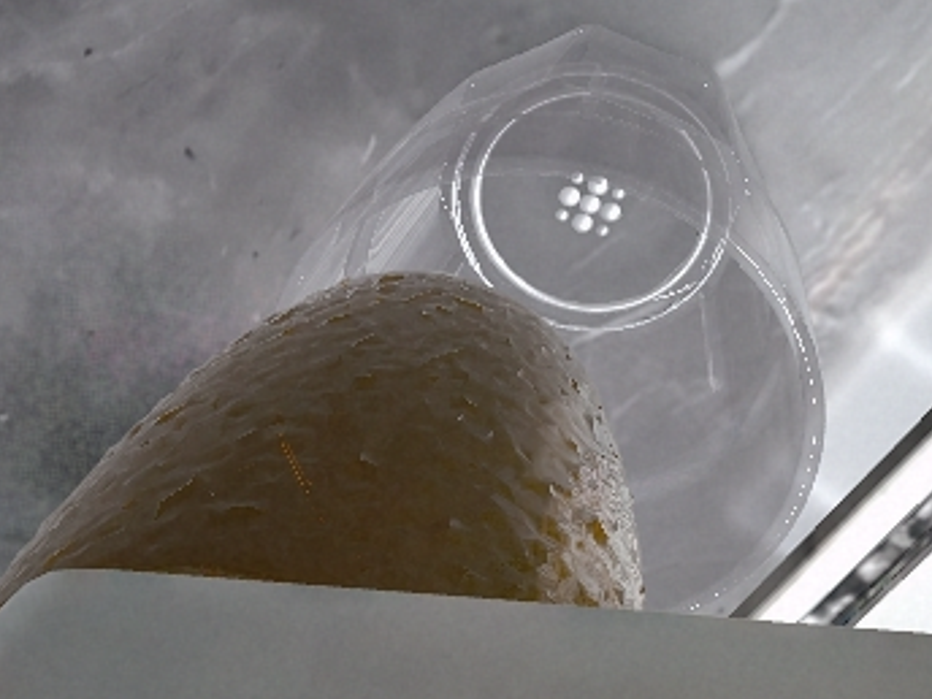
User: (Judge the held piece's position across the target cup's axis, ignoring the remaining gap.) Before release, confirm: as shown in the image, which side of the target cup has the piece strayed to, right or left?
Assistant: Left

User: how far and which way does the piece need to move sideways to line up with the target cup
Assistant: 14 mm right

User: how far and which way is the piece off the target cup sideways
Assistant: 14 mm left

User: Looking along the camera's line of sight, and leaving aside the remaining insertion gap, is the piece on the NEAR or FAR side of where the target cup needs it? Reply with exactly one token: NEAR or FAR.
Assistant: NEAR

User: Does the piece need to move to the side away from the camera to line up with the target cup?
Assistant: Yes

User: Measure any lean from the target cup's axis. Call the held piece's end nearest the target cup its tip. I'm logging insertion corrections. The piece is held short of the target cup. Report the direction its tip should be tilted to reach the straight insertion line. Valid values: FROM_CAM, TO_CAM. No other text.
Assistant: FROM_CAM

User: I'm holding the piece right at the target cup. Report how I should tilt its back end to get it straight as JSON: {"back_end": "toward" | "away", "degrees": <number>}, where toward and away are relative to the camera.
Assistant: {"back_end": "toward", "degrees": 2}
